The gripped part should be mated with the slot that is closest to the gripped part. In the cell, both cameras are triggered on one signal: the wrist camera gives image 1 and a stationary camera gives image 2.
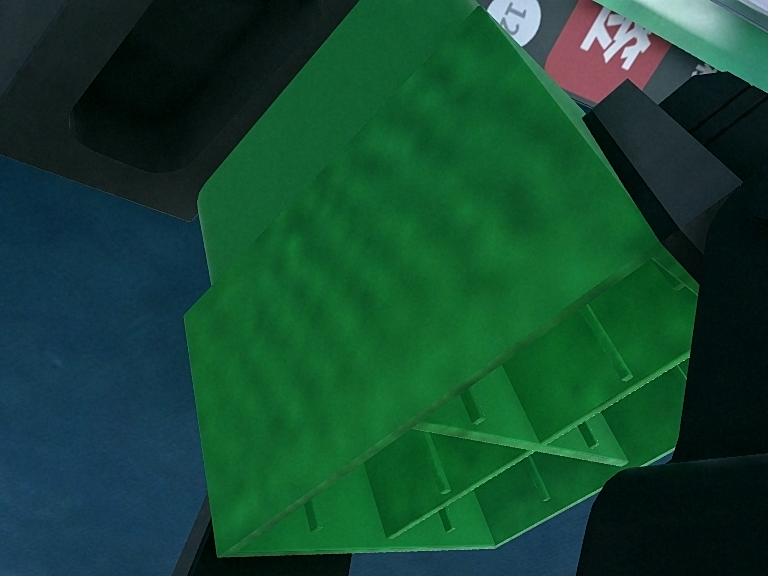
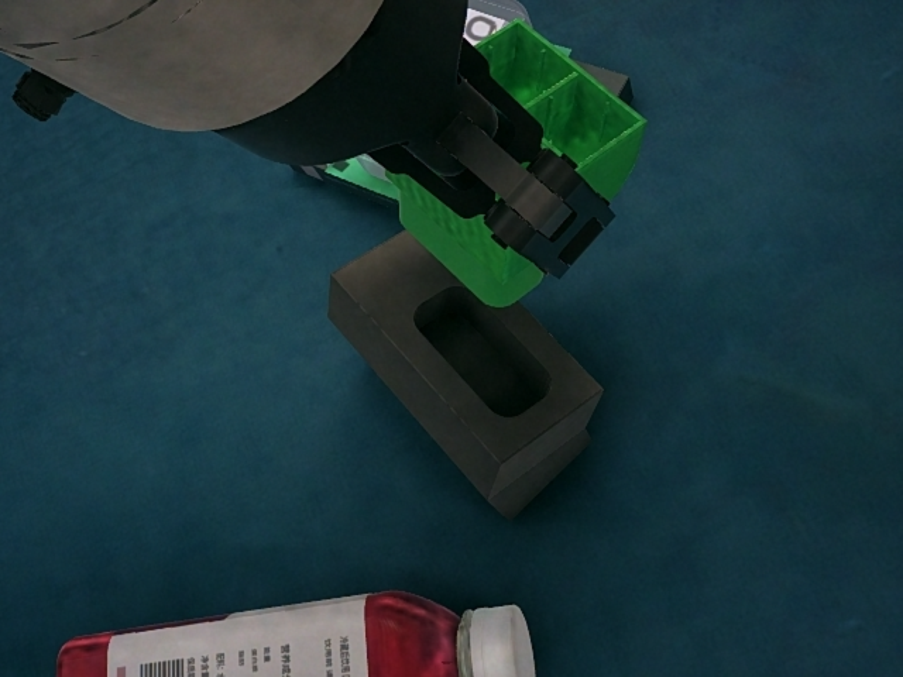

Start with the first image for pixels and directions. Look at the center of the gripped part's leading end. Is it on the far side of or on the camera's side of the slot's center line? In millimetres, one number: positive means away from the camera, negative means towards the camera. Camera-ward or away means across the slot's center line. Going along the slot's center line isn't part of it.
-8.2

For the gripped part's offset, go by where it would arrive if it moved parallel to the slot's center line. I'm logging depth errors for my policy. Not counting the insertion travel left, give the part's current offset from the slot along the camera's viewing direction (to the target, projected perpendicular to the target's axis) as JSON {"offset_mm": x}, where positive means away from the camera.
{"offset_mm": -8.2}

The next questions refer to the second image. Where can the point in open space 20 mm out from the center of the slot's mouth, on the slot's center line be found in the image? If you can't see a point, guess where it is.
(489, 322)

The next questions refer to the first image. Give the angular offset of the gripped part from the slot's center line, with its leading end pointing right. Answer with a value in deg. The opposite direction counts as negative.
0

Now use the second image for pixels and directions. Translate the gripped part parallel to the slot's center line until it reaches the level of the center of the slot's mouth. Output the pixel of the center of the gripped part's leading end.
(457, 298)

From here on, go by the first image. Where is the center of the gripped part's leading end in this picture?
(343, 131)

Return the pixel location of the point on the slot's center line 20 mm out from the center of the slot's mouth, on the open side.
(210, 135)

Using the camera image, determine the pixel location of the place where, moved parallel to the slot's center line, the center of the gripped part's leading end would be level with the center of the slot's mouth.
(292, 5)

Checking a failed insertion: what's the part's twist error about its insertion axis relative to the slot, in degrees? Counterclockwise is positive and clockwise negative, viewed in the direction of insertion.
2°

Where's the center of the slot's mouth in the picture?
(193, 69)

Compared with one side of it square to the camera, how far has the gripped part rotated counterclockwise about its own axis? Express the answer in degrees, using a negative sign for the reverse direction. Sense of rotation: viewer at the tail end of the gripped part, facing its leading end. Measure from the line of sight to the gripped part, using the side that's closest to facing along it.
29

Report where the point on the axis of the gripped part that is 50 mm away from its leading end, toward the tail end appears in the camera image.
(446, 377)

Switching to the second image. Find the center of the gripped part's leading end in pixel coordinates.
(470, 243)

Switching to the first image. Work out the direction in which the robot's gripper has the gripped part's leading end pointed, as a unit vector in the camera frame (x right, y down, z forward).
[-0.29, -0.76, 0.58]

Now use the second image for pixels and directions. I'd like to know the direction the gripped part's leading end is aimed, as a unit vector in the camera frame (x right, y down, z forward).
[-0.03, 0.51, 0.86]

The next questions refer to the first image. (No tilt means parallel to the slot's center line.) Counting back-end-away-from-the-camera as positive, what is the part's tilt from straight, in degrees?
-5 degrees

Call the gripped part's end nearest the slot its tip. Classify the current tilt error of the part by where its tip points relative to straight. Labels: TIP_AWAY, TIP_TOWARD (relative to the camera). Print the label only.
TIP_AWAY

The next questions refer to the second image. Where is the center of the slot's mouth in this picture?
(482, 349)

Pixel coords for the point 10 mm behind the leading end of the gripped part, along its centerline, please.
(471, 227)

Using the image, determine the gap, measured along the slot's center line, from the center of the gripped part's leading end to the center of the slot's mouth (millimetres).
37.1 mm
